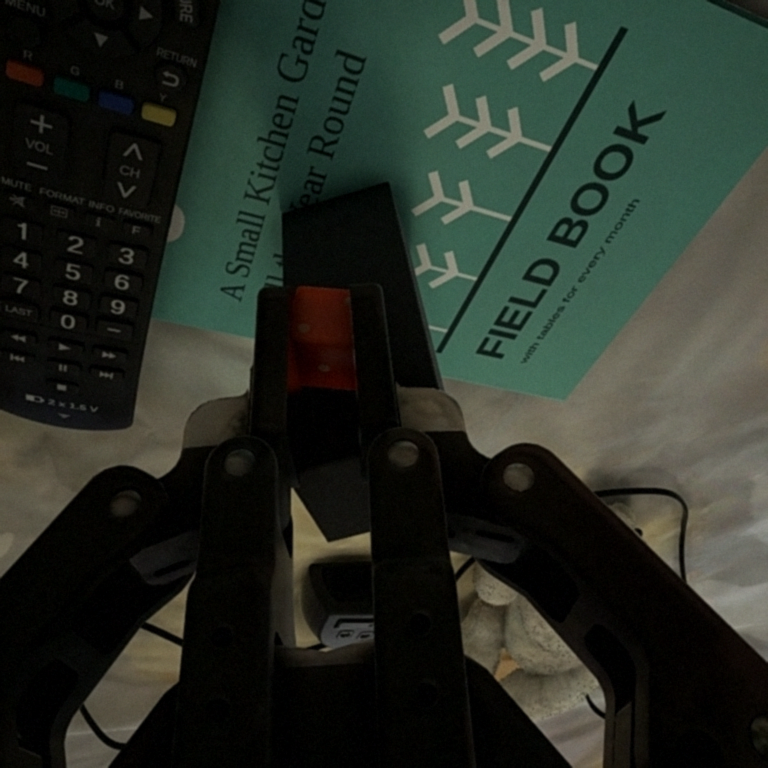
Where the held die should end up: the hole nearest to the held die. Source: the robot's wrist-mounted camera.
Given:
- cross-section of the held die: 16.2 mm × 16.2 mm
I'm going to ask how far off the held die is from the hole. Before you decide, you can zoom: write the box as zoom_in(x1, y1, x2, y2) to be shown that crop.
zoom_in(220, 230, 440, 450)
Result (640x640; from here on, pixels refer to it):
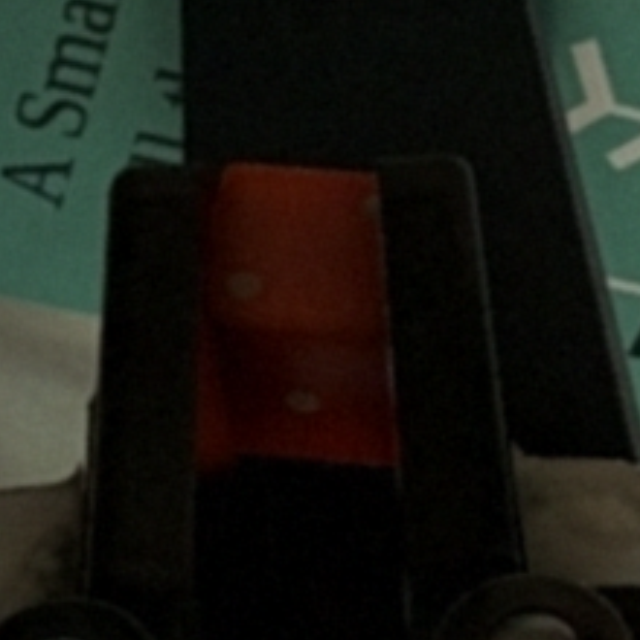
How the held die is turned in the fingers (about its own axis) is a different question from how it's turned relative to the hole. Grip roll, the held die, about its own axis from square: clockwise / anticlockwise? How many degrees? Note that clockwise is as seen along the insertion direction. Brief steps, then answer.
Across its leading end, its midline runs from [228, 374] to [430, 391]
Square in the fingers, that would run from [226, 389] to [430, 376]
So it's rolled about 11° clockwise
Answer: clockwise, 11°
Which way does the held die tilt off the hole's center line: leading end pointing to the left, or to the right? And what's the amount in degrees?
left, 11°
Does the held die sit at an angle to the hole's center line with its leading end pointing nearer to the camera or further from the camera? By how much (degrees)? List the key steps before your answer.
Leading end at [328, 382]
10 mm back along its center line: [318, 300]
If it were straight, that would be at [286, 291]
The difference has a component of 17.6 px nearer to the camera
At about 8.41 px/mm, that's 17.6 / 8.41 = 2.1 mm
Its rear end leans asin(2.1 / 10) = 12° that way, so its leading end points further from the camera
Answer: further, 12°
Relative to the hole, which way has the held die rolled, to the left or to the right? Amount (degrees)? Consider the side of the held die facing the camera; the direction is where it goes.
left, 15°
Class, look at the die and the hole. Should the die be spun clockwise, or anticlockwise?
anticlockwise
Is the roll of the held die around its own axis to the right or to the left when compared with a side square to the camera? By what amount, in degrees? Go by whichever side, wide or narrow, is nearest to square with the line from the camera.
left, 15°
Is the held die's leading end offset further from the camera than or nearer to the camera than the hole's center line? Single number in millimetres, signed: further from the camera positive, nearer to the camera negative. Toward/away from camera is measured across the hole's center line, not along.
0.2
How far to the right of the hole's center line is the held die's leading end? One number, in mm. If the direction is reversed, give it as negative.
-0.3
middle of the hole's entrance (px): [372, 469]
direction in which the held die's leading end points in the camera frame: [0.01, 0.58, 0.81]
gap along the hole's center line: 10.4 mm
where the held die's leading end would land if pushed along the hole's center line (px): [369, 469]
